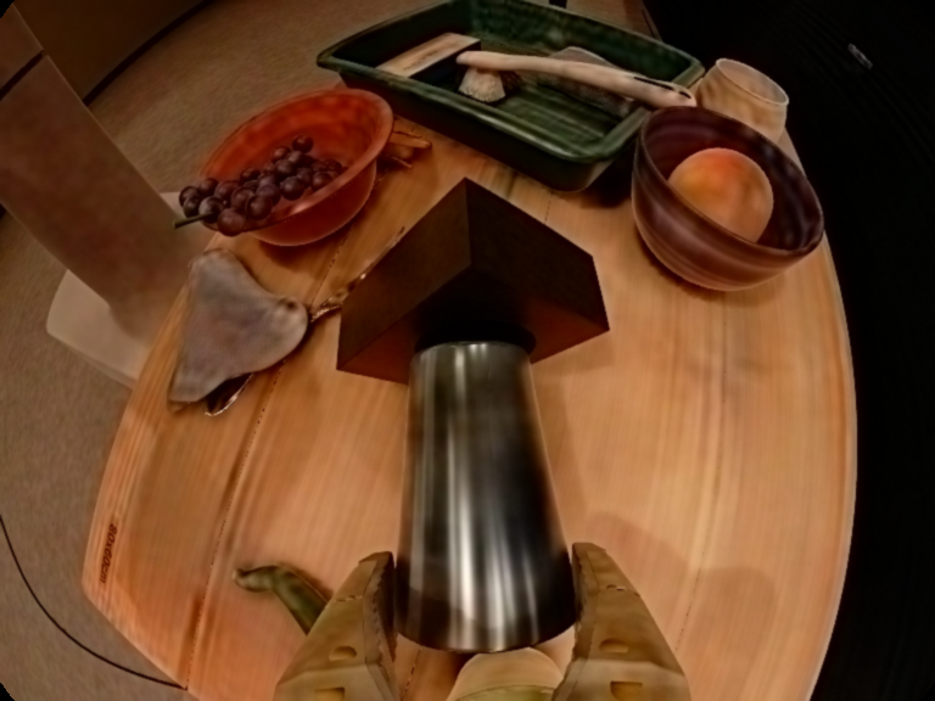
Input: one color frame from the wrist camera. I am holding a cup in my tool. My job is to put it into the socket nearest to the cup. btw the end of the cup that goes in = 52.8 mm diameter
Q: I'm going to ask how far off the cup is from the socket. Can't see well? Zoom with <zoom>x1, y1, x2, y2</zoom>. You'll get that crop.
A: <zoom>280, 191, 790, 701</zoom>
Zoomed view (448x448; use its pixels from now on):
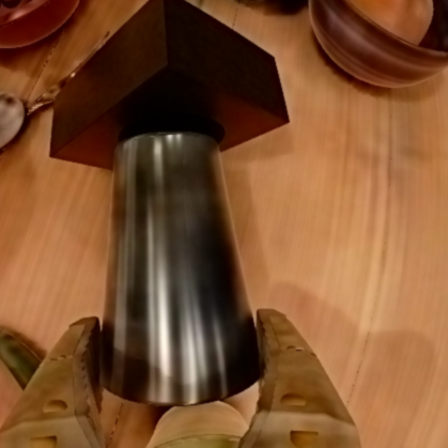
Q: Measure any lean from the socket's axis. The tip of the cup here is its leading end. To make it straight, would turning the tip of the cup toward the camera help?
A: No
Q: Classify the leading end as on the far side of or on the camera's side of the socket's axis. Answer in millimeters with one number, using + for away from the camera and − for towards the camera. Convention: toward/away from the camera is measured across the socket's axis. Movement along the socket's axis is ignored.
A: -10.0
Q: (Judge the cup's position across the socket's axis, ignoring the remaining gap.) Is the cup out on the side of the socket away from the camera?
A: No
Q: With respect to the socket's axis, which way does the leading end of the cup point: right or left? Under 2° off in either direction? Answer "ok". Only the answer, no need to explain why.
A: ok
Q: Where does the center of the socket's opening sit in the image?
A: [171, 138]
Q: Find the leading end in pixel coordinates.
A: [166, 144]
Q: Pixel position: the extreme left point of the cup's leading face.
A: [116, 147]
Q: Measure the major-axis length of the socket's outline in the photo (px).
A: 107 px
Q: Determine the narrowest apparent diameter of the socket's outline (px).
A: 43 px
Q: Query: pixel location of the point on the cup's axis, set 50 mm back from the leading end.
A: [172, 253]
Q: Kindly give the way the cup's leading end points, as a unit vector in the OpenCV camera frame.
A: [-0.05, -0.96, 0.27]
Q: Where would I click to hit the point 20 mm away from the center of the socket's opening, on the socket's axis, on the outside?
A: [174, 176]
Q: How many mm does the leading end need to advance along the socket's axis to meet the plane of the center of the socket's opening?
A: 7.1 mm
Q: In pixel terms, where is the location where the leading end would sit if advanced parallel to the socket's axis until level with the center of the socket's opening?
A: [165, 130]
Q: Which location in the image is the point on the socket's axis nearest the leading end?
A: [172, 151]
